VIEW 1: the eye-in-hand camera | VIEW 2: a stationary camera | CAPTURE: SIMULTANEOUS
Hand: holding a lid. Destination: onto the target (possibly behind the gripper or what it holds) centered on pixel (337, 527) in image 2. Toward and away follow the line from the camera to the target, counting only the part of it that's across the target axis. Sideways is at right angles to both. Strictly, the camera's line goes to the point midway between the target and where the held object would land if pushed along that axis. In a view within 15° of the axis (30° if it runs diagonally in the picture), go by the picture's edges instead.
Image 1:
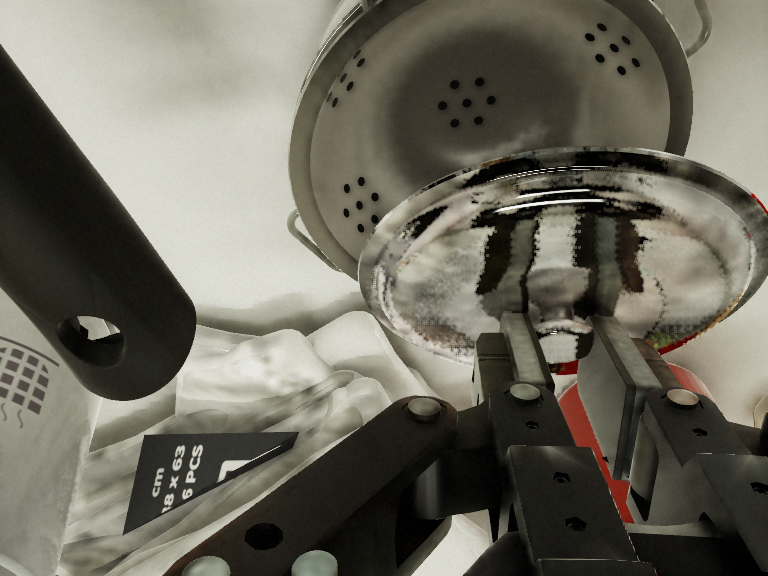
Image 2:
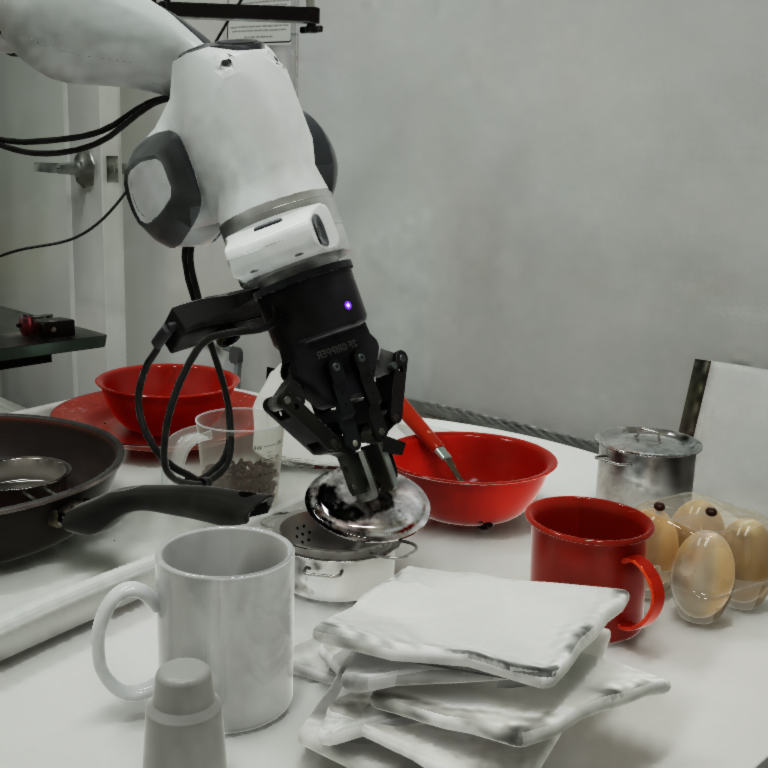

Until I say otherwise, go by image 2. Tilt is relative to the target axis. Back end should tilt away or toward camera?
away

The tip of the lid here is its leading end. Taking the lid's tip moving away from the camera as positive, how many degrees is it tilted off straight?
16.7°

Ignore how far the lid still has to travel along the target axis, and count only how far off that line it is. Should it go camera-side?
No.

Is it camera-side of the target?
Yes.

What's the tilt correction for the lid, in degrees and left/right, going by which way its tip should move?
4.2° right

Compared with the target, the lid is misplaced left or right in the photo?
Right
